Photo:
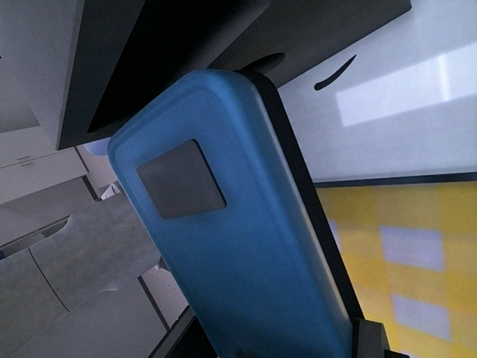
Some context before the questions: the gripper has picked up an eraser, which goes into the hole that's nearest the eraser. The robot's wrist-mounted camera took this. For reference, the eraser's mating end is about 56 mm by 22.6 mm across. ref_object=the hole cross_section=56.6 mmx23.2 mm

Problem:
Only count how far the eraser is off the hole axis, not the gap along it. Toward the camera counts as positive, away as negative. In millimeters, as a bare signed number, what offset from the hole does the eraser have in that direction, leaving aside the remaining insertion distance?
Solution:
-12
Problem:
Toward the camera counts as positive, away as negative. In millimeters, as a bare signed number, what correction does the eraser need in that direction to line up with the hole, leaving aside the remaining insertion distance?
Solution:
12
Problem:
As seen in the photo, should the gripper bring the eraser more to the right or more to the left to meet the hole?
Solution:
It should bring it more to the left.
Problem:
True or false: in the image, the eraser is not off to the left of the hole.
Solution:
True
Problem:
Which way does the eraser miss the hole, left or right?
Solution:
right
